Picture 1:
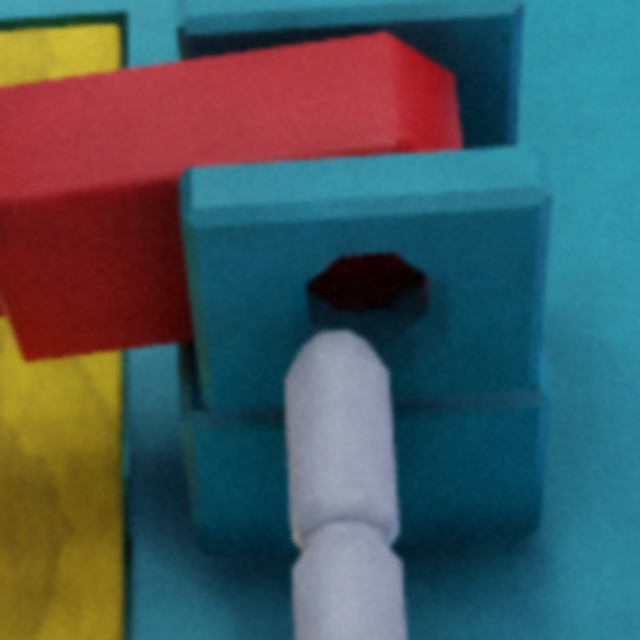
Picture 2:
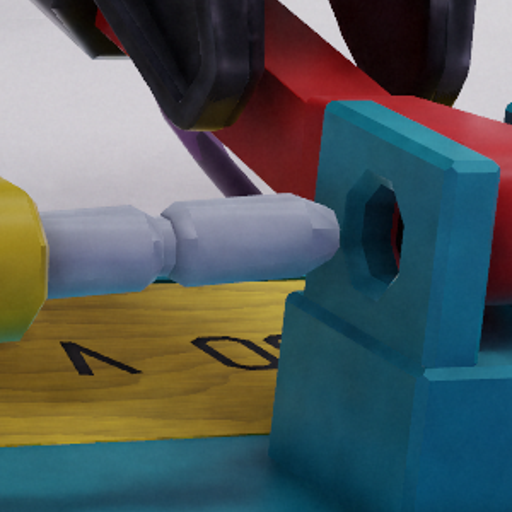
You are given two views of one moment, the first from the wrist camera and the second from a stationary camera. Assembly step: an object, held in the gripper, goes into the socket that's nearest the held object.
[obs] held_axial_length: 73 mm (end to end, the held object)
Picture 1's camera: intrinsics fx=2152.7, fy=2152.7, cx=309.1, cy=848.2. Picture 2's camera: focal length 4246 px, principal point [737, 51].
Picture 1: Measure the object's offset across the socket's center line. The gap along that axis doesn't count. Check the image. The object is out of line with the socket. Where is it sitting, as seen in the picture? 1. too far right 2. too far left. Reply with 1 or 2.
2

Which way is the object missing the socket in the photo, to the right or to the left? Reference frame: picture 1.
It's missing it to the left.

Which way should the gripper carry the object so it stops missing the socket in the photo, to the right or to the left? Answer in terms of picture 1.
It should carry it to the right.

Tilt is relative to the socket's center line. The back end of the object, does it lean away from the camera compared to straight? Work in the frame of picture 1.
Yes
